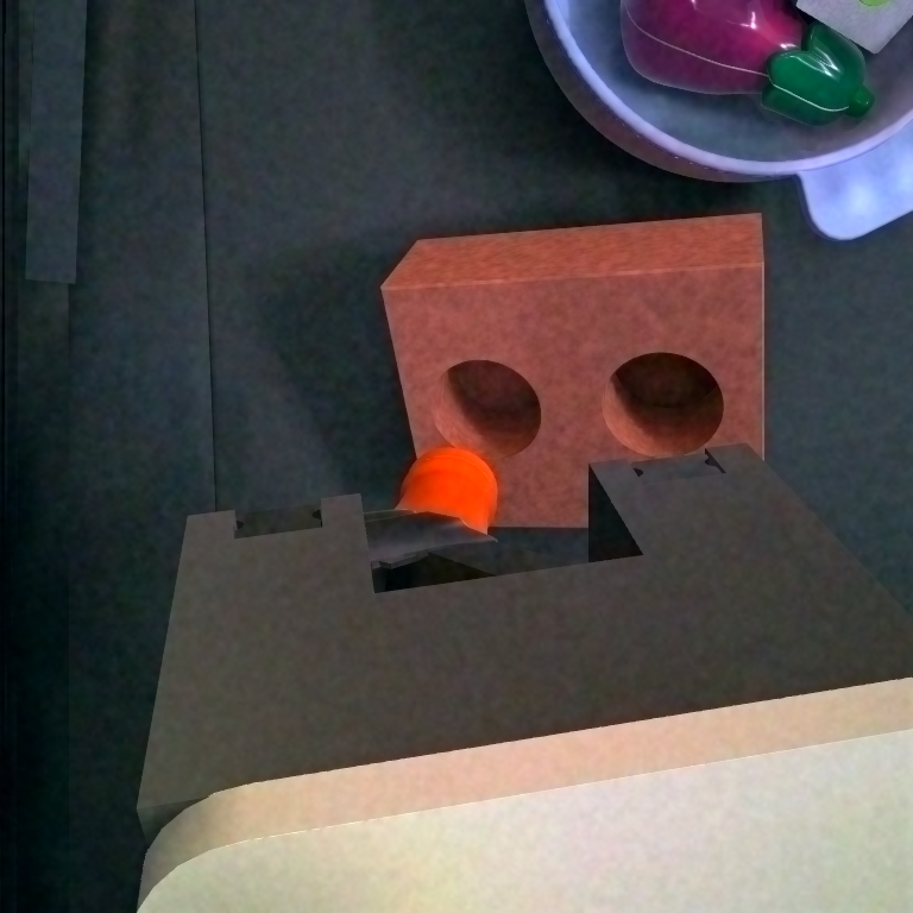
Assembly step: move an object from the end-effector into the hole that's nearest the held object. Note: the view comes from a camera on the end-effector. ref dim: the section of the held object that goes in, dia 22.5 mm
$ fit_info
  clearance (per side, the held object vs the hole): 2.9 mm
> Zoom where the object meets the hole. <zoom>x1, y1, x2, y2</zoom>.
<zoom>330, 310, 630, 610</zoom>
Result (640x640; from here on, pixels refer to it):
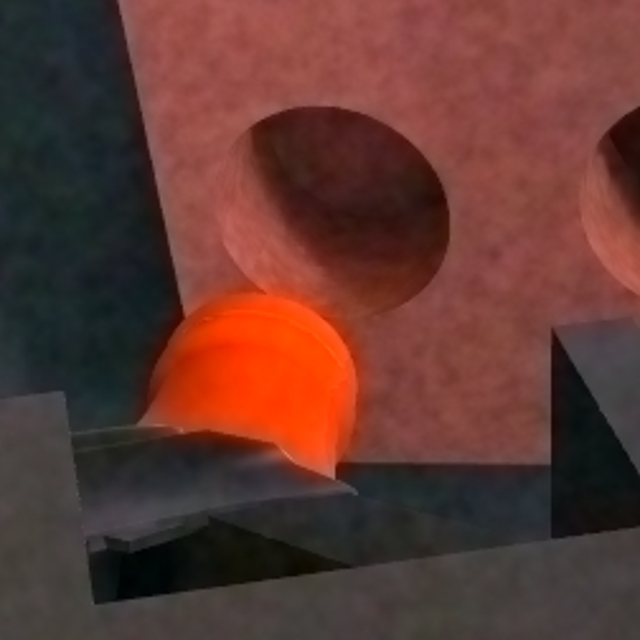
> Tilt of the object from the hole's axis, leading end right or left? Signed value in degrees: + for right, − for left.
-3
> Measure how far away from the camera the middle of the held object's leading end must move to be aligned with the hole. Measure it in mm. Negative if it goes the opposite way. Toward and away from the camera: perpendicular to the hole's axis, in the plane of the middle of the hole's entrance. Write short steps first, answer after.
Leading end at (260, 377), hole at (330, 215)
Gap along the axis ≈ 36.7 mm
Pushed straight in, it lands at (336, 204)
Its miss has a component of 12.8 px toward the camera
Scale that way ≈ 7.31 px/mm
Offset = 12.8 / 7.31 = 1.8 mm
Final answer: 1.8
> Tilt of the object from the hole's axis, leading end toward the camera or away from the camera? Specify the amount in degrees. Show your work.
Leading end at (260, 377)
10 mm back along its center line: (244, 427)
If it were straight, that would be at (235, 433)
The difference has a component of 8.9 px toward the camera
At about 8.03 px/mm, that's 8.9 / 8.03 = 1.1 mm
Its rear end leans asin(1.1 / 10) = 6° that way, so its leading end points away from the camera
Final answer: away, 6°
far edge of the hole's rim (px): (290, 306)
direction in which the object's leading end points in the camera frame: [0.15, -0.46, 0.88]
